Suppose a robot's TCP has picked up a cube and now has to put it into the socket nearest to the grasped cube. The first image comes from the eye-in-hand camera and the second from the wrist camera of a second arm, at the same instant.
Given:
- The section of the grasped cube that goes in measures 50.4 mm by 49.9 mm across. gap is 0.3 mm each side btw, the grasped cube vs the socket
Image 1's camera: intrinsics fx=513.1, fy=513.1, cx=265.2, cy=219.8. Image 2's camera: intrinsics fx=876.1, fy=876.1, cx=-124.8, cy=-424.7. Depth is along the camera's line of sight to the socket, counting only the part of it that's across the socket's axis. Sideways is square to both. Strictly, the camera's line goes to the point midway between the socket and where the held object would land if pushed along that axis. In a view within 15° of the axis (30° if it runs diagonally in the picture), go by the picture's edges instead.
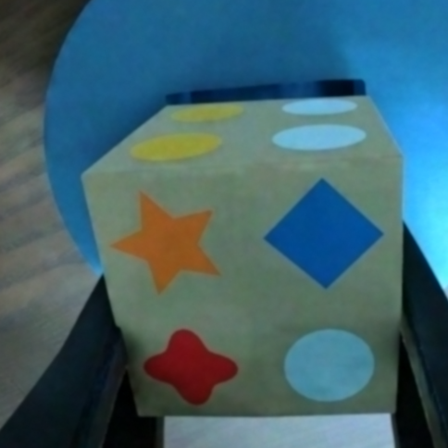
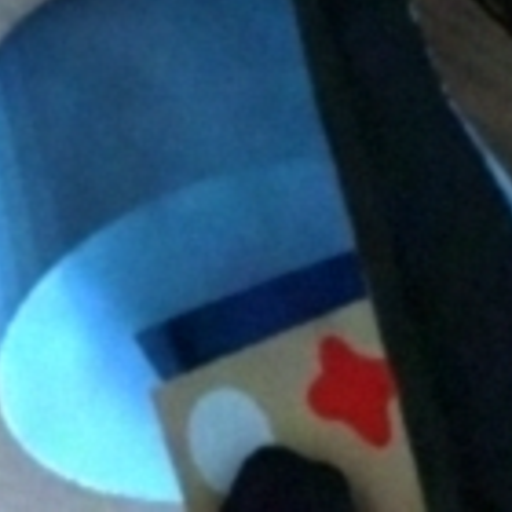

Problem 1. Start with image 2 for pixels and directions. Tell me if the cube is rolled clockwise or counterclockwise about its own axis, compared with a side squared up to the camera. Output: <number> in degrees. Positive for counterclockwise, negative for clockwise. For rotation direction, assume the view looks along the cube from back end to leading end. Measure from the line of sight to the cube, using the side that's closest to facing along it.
3
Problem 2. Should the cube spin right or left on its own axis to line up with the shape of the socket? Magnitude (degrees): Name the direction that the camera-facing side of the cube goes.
left, 1 degree
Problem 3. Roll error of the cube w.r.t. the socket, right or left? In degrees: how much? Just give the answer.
right, 1 degree
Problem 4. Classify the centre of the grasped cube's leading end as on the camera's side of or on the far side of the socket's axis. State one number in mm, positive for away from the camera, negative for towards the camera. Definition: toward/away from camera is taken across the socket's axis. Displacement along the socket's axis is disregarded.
0
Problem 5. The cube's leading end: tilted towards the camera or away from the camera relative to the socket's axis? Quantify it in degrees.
away, 1 degree
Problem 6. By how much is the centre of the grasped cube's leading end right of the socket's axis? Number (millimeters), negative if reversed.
-1
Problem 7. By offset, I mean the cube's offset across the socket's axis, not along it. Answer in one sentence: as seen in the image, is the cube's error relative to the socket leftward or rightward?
Its error is leftward.
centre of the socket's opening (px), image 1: (271, 180)
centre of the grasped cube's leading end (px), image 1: (271, 195)
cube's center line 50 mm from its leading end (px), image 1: (254, 306)
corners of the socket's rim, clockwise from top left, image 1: (163, 91), (367, 77), (365, 257), (192, 264)
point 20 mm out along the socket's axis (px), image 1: (267, 213)
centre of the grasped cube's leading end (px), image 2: (291, 397)
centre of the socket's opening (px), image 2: (277, 351)
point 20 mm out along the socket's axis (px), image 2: (327, 473)
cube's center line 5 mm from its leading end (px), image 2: (304, 427)
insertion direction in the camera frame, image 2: [-0.07, -0.37, 0.93]
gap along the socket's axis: 8 mm
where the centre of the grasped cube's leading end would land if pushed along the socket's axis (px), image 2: (273, 353)
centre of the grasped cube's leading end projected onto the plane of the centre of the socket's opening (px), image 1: (272, 183)
